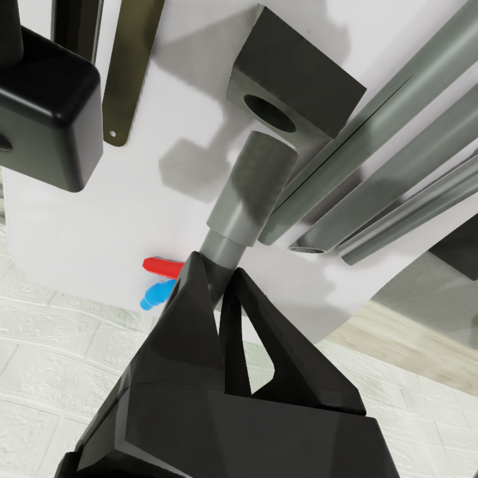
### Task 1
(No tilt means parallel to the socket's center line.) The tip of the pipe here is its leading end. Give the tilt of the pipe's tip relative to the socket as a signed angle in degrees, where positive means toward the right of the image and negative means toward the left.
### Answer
-5°

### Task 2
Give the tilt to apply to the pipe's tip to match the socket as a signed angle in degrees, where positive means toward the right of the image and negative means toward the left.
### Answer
+5°

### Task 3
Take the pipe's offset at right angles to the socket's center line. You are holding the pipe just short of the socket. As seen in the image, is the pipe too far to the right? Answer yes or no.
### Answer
Yes

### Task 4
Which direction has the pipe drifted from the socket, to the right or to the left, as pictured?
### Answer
It has drifted to the right.

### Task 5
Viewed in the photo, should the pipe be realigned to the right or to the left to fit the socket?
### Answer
Left

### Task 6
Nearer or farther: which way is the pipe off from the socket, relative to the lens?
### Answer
Nearer
